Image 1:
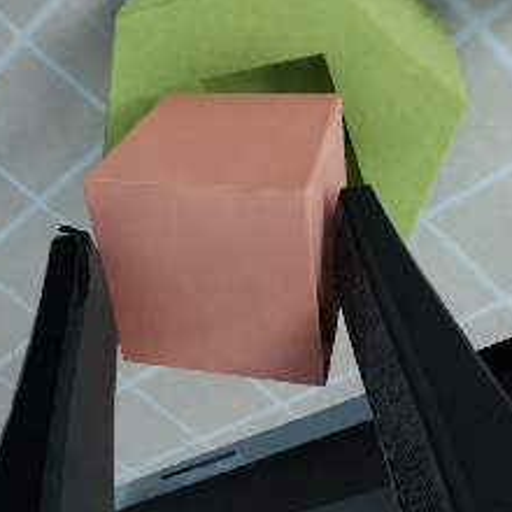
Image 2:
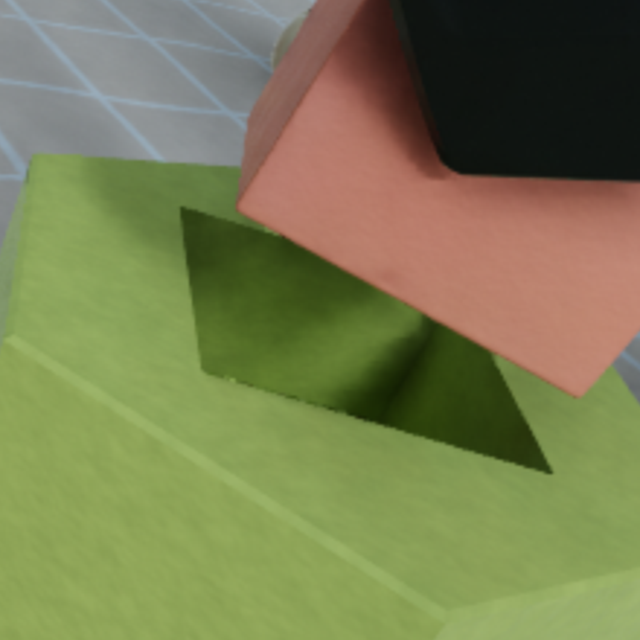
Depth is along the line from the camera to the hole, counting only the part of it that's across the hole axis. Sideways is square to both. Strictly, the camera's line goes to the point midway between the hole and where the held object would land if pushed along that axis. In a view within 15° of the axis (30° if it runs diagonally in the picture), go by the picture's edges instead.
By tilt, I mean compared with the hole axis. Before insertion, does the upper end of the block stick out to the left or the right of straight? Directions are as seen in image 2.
right
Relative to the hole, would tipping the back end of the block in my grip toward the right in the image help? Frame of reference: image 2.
No
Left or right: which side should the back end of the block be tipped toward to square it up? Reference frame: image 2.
Left
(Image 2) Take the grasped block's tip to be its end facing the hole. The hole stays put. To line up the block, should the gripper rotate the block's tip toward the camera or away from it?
Rotate the tip 6° away from the camera.
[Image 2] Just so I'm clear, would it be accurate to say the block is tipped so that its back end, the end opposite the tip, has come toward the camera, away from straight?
No
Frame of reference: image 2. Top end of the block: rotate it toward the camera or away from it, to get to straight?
Toward
